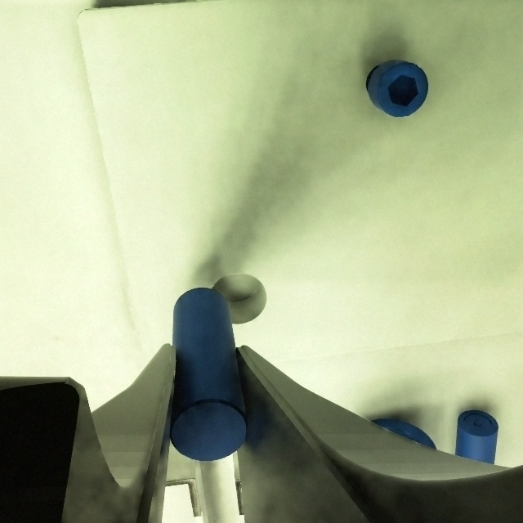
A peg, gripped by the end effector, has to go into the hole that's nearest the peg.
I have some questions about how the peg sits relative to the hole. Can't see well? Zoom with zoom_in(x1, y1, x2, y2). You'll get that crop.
zoom_in(100, 170, 350, 420)
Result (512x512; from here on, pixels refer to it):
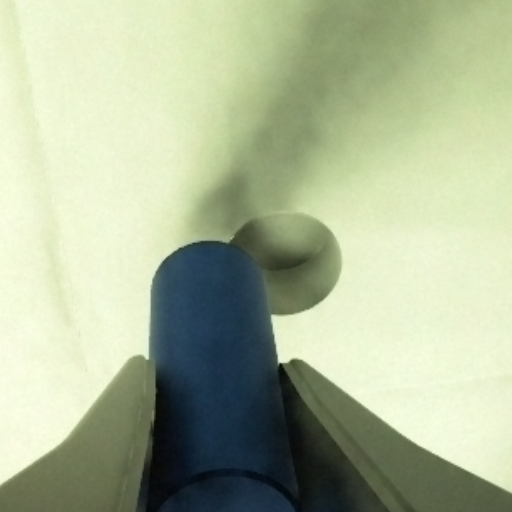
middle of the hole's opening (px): (283, 264)
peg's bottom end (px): (208, 290)
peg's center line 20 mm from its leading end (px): (213, 371)
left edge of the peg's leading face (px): (150, 296)
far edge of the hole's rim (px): (287, 315)
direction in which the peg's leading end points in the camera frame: [-0.13, -0.40, 0.91]
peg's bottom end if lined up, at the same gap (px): (288, 300)
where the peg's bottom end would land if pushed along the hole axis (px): (207, 254)
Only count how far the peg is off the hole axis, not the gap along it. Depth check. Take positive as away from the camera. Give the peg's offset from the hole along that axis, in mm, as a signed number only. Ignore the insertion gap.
-2.7
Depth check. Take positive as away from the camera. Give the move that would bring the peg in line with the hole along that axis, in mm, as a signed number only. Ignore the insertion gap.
+2.7
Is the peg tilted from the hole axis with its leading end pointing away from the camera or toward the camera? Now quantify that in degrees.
1 deg away
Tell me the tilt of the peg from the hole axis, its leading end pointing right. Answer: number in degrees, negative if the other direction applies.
-1
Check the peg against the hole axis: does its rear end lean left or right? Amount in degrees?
1 deg right
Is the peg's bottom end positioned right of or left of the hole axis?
left
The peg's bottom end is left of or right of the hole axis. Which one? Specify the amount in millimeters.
10.8 mm left
